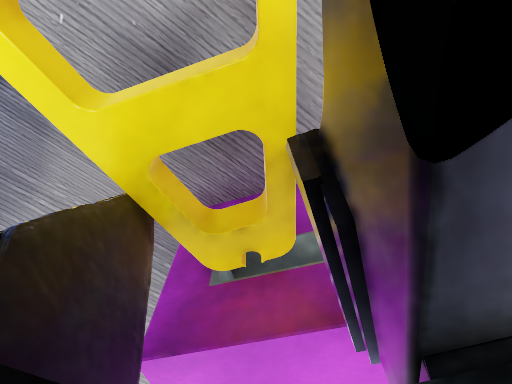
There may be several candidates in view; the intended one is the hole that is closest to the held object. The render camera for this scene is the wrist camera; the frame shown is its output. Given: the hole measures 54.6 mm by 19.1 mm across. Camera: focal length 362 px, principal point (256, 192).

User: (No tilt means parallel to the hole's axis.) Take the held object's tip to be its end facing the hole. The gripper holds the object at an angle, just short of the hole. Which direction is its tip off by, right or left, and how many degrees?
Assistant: Right, 2 degrees
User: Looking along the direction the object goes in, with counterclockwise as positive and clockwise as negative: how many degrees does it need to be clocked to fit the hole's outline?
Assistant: -3°
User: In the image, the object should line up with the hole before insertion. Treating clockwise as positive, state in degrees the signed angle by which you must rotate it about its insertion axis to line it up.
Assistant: +3°
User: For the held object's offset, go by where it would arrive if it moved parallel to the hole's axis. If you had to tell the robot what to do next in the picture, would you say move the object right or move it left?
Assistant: I'd say move it right.
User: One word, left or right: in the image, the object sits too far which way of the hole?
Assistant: left
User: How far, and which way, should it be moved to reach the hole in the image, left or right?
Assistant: 10 mm right
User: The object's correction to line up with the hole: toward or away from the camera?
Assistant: Away
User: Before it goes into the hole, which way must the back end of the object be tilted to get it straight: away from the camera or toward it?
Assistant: The back end must be tilted 4° away from the camera.
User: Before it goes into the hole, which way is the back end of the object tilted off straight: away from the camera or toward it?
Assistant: The back end is tilted 4° toward the camera.
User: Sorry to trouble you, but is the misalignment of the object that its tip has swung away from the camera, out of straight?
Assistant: Yes
